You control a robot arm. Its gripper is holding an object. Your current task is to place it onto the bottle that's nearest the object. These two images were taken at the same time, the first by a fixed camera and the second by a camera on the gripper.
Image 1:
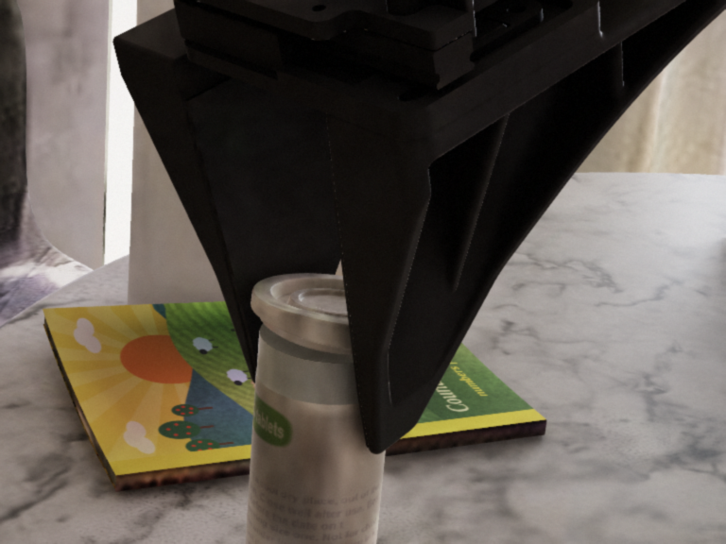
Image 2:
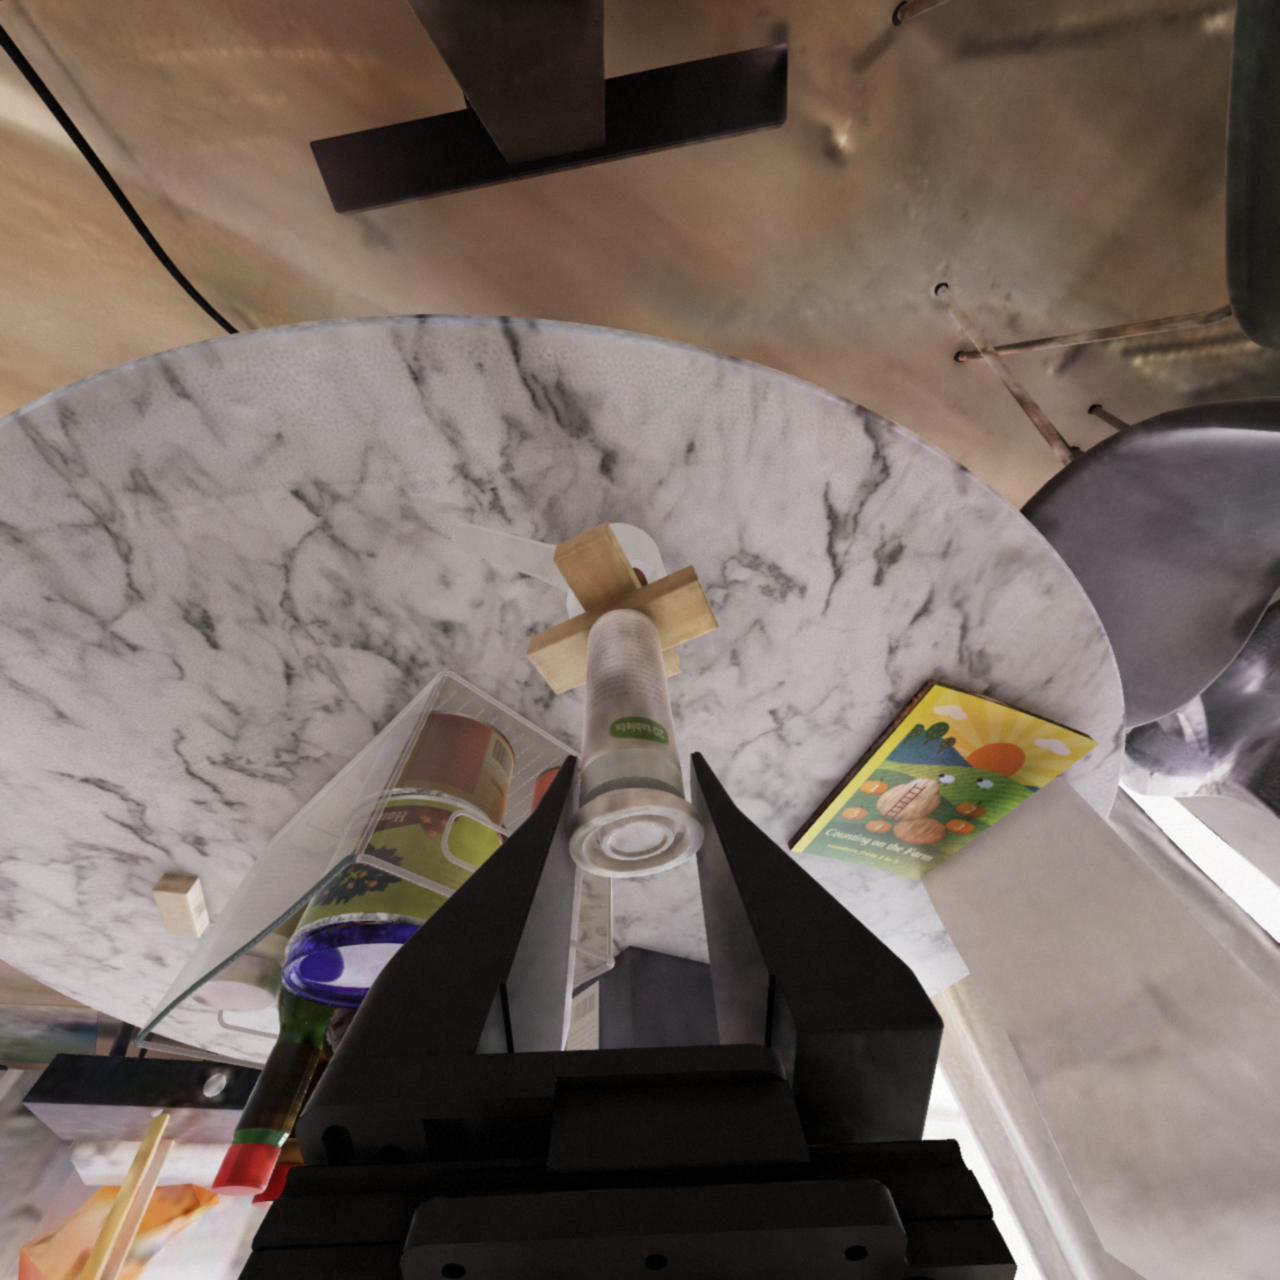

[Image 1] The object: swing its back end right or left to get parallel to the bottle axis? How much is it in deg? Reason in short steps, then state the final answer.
Leading end at (333, 326)
10 mm back along its center line: (340, 281)
If it were straight, that would be at (337, 281)
The difference has a component of 2.5 px right
At about 4.92 px/mm, that's 2.5 / 4.92 = 0.5 mm
Its back end leans asin(0.5 / 10) = 3° that way, so its leading end points left
=> Left, 3°
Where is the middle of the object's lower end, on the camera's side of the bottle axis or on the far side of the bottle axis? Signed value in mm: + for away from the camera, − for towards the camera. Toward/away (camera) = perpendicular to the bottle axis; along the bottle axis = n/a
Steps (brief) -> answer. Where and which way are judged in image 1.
Image 1: leading end at (333, 326), bottle at (327, 334)
Image 2: leading end at (635, 821), bottle at (632, 812)
Let g be the gap along the axis, d the offset away from image 1's camera, and s the offset to the right in image 1
s ≈ 1.1 mm
In image 1 it looks 1.7 mm out along the axis: 0.92 g + 0.39 d = 1.7
In image 2 it looks 0.6 mm across the axis (right is positive): 0.7 d - 0.71 s = 0.6
Solving: g = 1.0 mm, d = 2.0 mm
=> 2.0
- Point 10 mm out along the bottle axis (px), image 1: (331, 289)
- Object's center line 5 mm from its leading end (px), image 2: (635, 839)
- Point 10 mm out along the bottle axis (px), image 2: (634, 848)
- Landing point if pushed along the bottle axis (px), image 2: (635, 817)
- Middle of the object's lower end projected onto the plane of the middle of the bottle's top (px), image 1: (333, 331)
